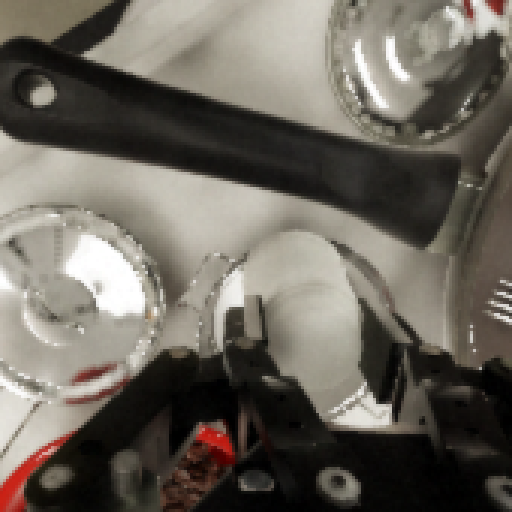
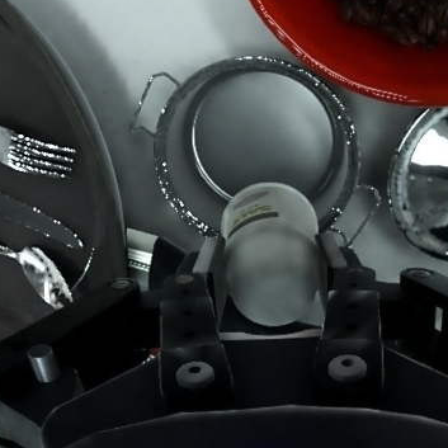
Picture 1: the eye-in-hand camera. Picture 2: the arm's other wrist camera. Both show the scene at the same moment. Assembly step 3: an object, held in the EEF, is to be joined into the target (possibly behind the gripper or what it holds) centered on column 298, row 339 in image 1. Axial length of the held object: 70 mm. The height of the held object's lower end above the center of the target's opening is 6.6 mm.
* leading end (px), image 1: [292, 279]
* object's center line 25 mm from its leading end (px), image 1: [299, 301]
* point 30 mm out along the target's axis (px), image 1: [318, 362]
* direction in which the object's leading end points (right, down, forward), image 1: [0.07, -0.43, 0.90]
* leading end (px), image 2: [269, 228]
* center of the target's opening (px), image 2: [253, 162]
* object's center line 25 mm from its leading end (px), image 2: [270, 247]
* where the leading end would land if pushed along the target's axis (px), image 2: [271, 221]
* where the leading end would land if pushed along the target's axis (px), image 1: [288, 277]
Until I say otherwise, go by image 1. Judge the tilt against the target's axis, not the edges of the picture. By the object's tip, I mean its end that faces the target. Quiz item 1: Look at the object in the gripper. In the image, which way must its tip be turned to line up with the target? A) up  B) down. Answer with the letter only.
B
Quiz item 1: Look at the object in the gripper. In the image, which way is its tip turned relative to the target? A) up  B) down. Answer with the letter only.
A
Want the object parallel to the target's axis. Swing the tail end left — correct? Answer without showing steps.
no
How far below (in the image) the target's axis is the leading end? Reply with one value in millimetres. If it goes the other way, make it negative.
-31.1
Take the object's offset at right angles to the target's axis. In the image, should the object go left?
No
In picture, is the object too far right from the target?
No
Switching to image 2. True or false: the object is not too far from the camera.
False
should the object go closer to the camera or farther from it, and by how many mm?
closer to the camera, 27.1 mm
